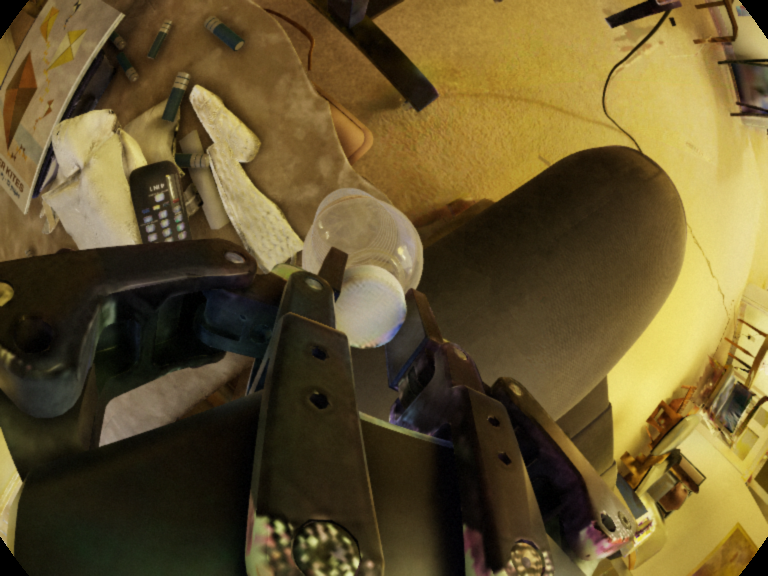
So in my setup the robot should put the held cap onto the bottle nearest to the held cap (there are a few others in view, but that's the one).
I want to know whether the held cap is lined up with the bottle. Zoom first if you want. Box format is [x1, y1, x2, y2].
[290, 220, 450, 380]
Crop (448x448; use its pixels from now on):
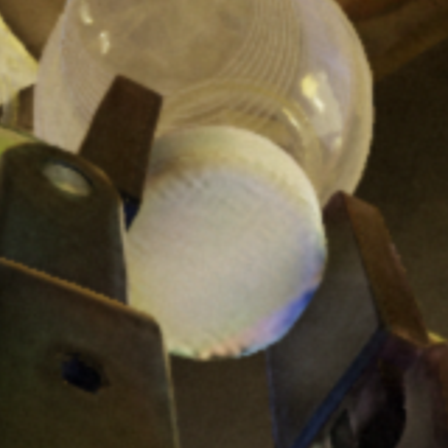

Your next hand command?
Tilt the held cap's rear end 6° right, pivoting on its leading end. Move the held cap 4.9 mm right and 1.7 mm to the far side. Then guide it straight on.
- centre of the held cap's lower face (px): (210, 229)
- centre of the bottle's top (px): (238, 201)
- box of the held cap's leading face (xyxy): [101, 124, 320, 324]
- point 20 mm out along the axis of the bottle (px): (261, 263)
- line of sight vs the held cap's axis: 25°
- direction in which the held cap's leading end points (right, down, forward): [-0.05, -0.38, 0.92]
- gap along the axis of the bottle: 9.7 mm
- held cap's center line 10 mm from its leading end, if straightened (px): (219, 262)
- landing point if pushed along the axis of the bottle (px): (202, 201)
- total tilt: 7°
